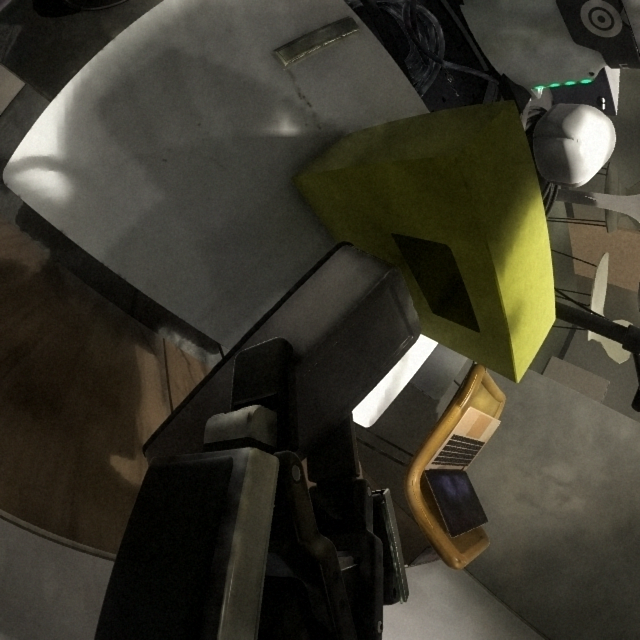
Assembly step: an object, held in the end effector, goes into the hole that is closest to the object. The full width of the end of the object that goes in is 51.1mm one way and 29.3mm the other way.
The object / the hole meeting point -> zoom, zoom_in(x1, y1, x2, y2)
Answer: zoom_in(250, 160, 530, 440)
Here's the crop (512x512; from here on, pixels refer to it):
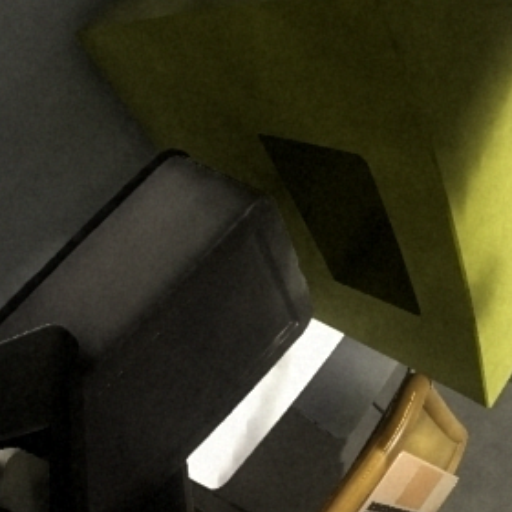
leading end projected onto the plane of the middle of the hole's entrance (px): x=287, y=193
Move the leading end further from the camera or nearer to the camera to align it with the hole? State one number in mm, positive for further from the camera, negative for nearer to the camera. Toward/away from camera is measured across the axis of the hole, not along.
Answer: -7.0
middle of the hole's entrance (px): x=346, y=228
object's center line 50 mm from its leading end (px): x=106, y=386
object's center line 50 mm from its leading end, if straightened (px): x=108, y=388
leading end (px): x=255, y=229
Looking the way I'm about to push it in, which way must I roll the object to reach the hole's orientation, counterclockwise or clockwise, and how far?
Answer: Counterclockwise, 12°.
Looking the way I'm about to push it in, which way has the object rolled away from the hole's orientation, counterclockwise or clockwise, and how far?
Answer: Clockwise, 12°.
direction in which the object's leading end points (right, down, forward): [0.69, -0.71, 0.11]
